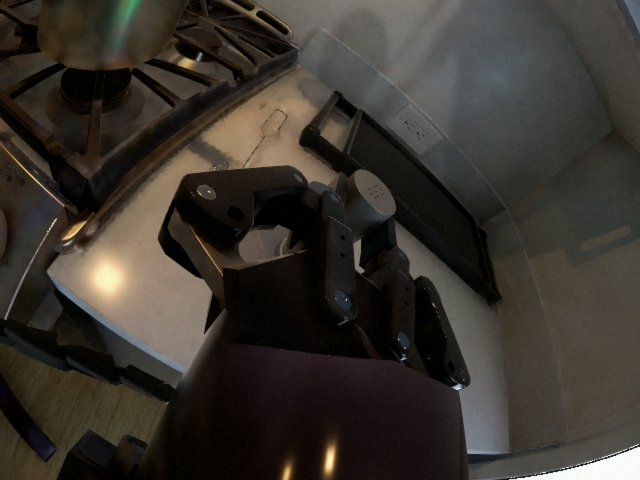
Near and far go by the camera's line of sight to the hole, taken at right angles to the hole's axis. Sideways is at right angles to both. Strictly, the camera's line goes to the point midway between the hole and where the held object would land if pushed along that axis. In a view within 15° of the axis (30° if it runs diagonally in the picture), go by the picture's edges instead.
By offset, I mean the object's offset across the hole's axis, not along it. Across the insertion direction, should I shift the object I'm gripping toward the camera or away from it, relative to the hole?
I should shift it away from the camera.
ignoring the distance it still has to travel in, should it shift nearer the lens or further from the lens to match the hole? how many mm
further from the lens, 3 mm
